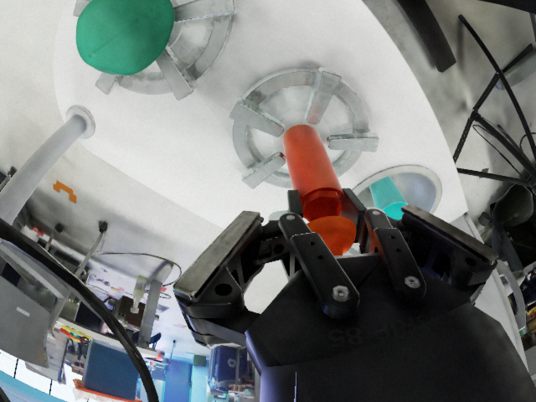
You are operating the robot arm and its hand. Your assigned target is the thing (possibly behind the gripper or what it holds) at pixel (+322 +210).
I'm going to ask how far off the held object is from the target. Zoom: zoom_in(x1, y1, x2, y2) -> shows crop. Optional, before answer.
zoom_in(270, 150, 380, 260)
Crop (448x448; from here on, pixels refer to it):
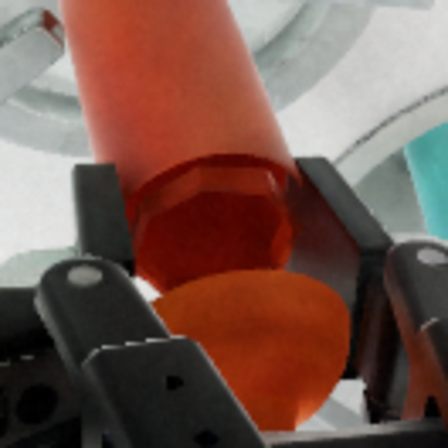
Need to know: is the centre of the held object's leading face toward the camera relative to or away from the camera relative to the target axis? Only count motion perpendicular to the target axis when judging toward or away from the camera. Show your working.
Leading end at (233,342), target at (214,246)
Gap along the axis ≈ 22.3 mm
Pushed straight on, it lands at (211,230)
Its miss has a component of 15.9 px toward the camera
Scale that way ≈ 4.05 px/mm
Offset = 15.9 / 4.05 = 3.9 mm
Final answer: toward
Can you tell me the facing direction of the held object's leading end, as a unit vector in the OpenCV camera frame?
[0.01, -0.73, 0.68]
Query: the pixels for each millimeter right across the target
6.0
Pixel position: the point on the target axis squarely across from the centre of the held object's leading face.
(236,357)
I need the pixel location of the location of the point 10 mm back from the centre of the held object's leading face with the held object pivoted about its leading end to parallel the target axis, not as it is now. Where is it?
(243,400)
